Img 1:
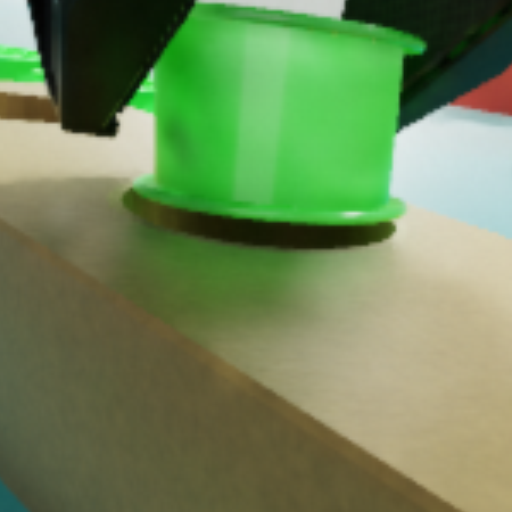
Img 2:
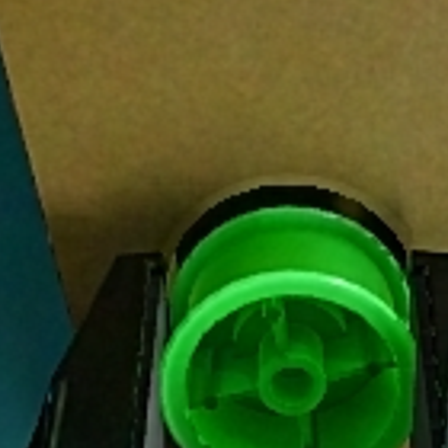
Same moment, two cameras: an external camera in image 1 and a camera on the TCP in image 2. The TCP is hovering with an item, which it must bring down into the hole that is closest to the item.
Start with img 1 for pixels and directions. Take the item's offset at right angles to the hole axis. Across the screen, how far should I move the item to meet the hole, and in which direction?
1 mm to the left

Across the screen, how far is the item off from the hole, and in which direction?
1 mm to the right

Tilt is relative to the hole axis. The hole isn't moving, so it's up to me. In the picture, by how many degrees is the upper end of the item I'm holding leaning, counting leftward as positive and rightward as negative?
2°

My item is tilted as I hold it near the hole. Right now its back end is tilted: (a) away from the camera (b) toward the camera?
a

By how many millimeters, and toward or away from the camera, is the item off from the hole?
2 mm toward the camera.
